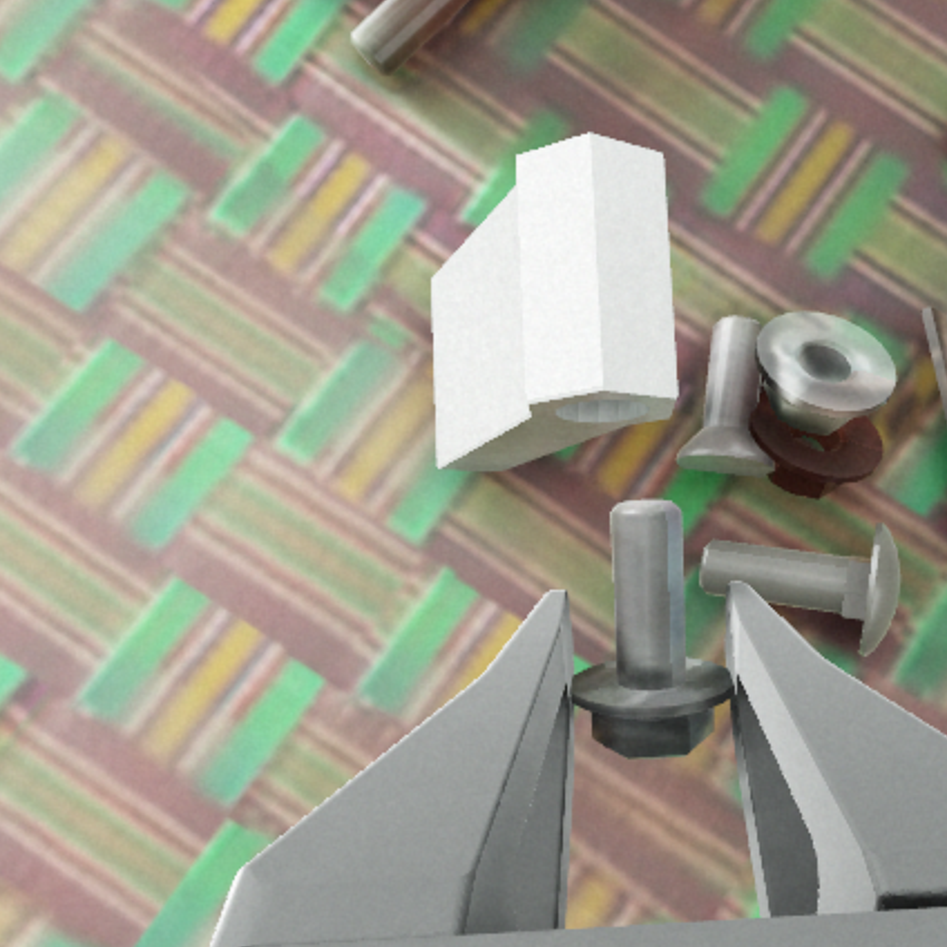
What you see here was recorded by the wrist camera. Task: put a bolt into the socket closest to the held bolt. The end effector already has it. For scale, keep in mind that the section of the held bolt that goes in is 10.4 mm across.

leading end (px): (645, 503)
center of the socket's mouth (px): (602, 411)
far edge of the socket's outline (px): (603, 422)
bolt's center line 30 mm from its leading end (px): (652, 702)
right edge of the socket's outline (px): (649, 409)
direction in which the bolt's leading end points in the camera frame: [-0.03, -0.99, -0.15]
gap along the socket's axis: 15 mm
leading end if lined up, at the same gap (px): (607, 509)
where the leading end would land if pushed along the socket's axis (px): (640, 401)

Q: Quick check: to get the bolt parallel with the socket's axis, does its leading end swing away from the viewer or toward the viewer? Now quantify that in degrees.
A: away, 15 deg

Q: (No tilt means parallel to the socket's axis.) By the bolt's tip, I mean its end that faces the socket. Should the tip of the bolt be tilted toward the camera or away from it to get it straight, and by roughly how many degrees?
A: Away from the camera, 15°

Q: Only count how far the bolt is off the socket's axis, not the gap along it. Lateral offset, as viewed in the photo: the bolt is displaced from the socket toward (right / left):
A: Right

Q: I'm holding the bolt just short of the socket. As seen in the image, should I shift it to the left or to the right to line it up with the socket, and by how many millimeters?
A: To the left, 6 mm

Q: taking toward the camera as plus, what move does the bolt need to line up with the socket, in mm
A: -5 mm

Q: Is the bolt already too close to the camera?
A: Yes
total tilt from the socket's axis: 15 deg
